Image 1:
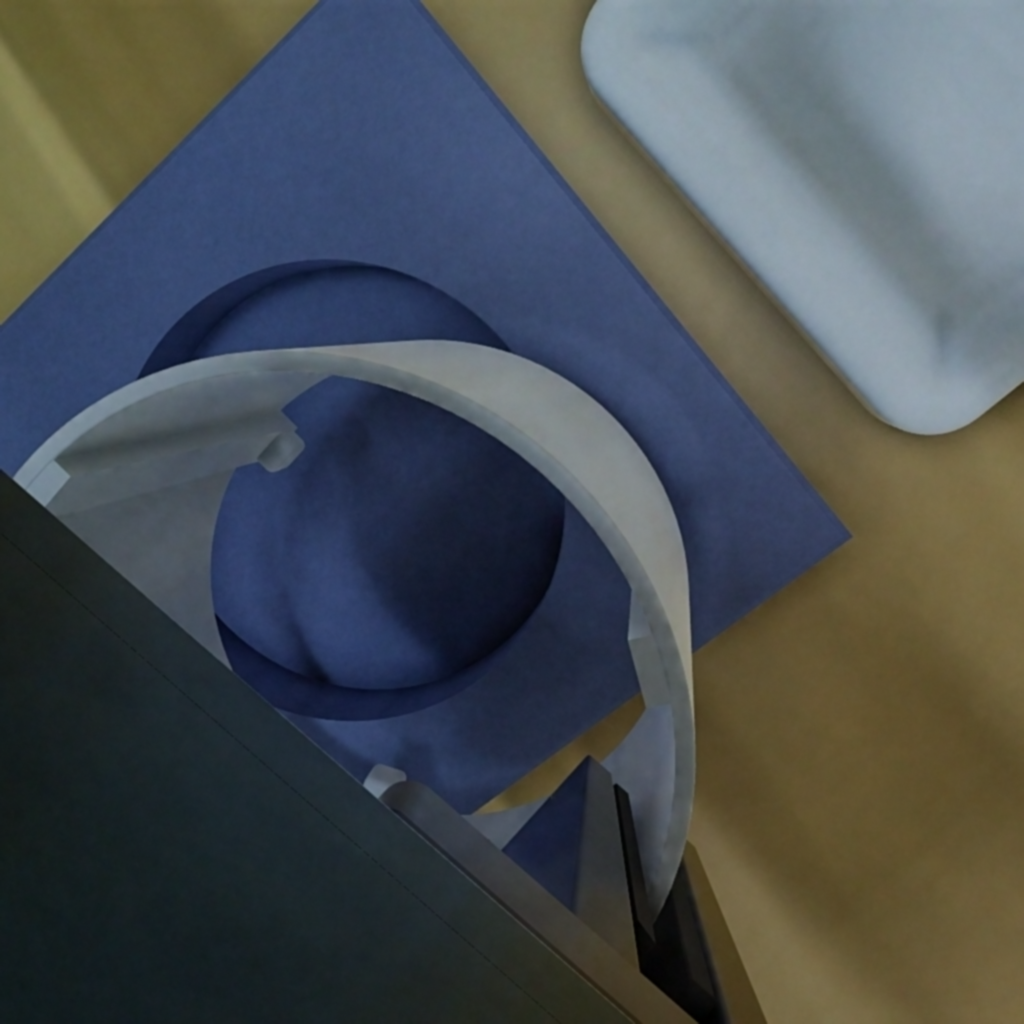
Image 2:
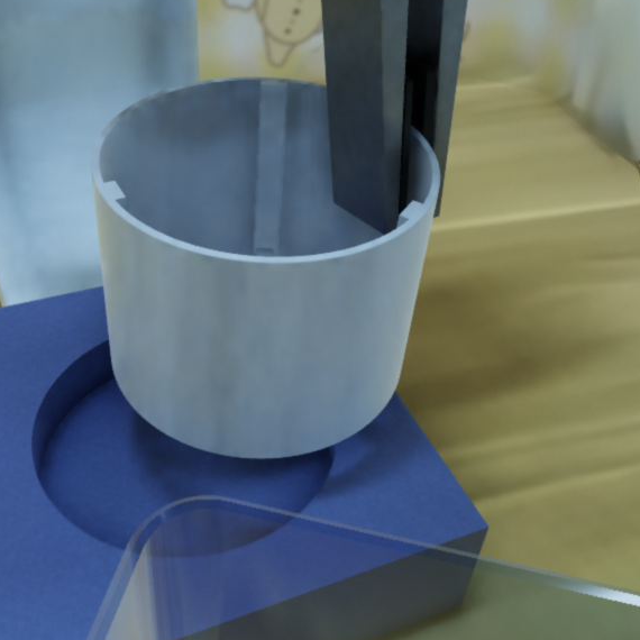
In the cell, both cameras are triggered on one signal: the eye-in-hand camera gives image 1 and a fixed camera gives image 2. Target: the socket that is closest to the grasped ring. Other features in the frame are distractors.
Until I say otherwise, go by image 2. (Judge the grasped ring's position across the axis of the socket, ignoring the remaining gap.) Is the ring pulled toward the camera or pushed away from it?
pushed
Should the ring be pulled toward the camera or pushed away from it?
pulled
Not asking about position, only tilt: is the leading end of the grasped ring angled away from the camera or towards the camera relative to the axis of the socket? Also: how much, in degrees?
0.5° away
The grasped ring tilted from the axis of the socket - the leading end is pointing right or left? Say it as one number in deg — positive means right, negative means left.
-0.3
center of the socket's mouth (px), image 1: [332, 499]
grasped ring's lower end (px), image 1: [434, 593]
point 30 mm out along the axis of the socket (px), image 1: [268, 531]
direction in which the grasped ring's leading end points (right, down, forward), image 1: [0.16, -0.18, 0.97]
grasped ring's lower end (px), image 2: [257, 342]
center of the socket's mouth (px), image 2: [187, 422]
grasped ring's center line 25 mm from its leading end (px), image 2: [261, 274]
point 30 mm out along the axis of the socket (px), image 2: [184, 345]
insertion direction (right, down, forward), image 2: [-0.05, 0.78, 0.62]
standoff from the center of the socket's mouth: 15 mm
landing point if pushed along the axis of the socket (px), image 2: [256, 379]
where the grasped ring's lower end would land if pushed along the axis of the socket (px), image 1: [454, 572]
